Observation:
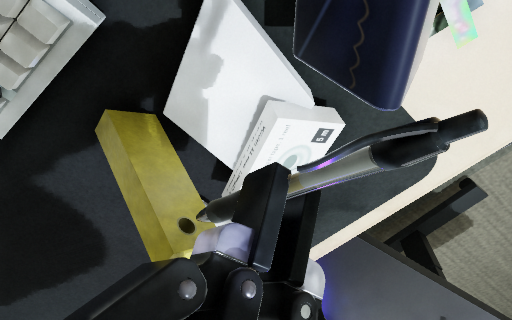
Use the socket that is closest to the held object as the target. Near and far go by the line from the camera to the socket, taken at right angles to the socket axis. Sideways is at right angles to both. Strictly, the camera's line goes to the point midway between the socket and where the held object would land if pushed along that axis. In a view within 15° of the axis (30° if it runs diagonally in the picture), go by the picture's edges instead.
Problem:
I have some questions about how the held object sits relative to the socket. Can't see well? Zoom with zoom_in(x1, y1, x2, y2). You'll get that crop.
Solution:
zoom_in(140, 160, 240, 260)
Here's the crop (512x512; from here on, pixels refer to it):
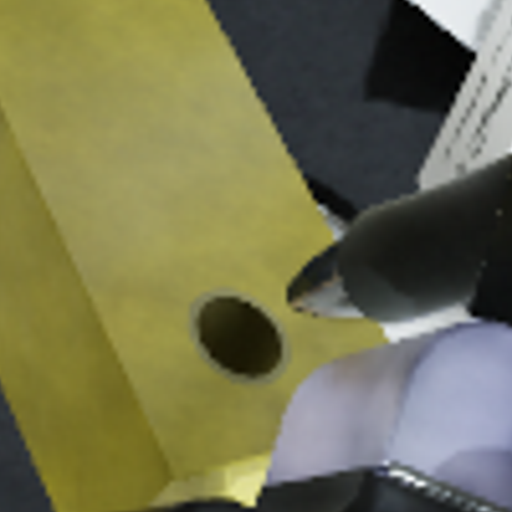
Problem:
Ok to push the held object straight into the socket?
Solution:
No. Swing the held object's tail end 14° left and 23° farther from the camera, pivoting on its leading end. Shift the held object 2.0 mm left and 3.3 mm closer to the camera. Then guide it straight in.
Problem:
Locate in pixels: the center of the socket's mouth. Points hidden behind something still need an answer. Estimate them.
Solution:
(239, 336)
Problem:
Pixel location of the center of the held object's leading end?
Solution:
(302, 294)
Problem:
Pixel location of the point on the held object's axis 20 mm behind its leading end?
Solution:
(400, 261)
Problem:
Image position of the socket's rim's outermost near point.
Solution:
(216, 362)
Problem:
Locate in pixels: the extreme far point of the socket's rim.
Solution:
(262, 311)
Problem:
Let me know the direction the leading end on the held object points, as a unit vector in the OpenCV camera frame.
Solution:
[-0.58, 0.28, 0.77]
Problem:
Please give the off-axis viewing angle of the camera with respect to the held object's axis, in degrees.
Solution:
28
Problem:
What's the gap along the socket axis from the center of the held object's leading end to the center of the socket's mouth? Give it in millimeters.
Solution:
6.6 mm
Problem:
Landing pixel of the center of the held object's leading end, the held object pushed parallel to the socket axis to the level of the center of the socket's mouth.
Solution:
(270, 331)
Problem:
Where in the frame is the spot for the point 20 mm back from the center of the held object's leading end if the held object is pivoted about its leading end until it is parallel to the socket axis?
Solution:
(406, 175)
